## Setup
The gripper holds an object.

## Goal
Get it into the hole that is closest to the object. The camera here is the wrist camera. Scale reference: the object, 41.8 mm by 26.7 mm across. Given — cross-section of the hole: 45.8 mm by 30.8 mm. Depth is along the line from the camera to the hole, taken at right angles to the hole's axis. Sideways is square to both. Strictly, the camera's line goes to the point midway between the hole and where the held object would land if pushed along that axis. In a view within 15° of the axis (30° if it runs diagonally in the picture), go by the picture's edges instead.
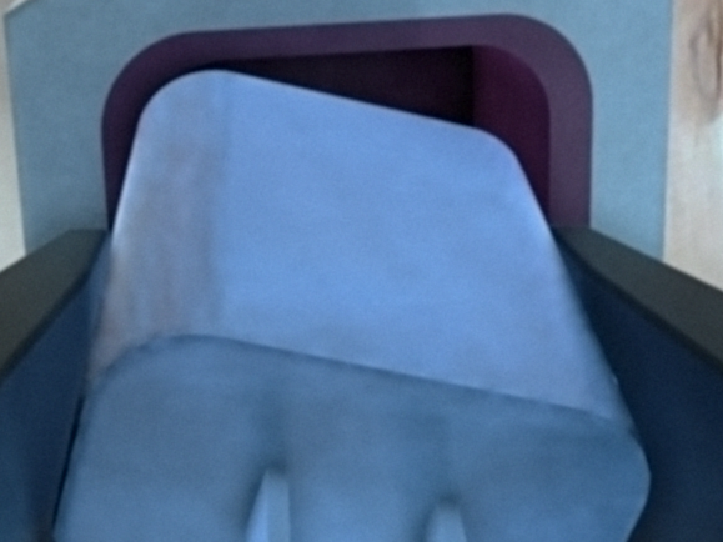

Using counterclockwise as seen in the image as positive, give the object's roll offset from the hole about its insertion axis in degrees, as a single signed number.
-16

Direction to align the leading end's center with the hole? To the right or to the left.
Right

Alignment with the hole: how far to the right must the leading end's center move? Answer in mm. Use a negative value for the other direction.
4.5

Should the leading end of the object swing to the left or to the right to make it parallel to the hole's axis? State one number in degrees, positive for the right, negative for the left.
-9

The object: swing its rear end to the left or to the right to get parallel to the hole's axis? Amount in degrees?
Right, 9°

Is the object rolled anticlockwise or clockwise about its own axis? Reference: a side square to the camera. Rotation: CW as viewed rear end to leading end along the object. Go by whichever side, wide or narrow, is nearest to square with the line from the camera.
Clockwise

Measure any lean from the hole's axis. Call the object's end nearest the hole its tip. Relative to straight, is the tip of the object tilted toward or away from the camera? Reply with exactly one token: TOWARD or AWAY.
TOWARD

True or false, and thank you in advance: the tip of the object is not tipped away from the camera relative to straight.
True

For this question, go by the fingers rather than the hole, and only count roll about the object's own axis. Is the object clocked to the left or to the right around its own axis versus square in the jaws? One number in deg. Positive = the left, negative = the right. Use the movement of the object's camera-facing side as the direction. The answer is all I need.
-14
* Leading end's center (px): x=319, y=207
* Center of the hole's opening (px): x=353, y=184
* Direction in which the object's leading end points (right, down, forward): [-0.03, -0.40, 0.91]
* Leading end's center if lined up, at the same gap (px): x=364, y=204
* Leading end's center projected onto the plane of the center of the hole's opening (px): x=311, y=188
